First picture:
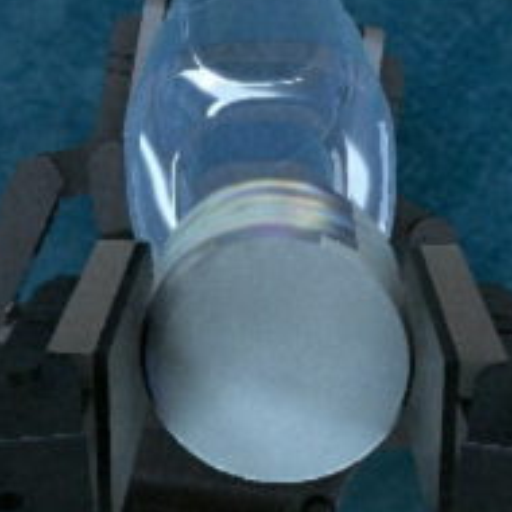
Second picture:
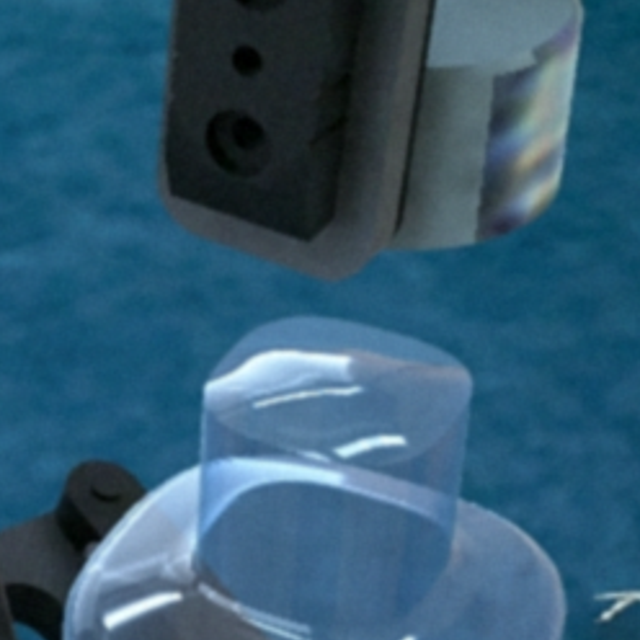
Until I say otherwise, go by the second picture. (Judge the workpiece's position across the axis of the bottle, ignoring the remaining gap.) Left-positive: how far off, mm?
-3 mm
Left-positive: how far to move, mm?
3 mm
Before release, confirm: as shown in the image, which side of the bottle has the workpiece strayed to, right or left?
Right
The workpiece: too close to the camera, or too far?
Too close
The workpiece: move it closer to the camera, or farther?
Farther
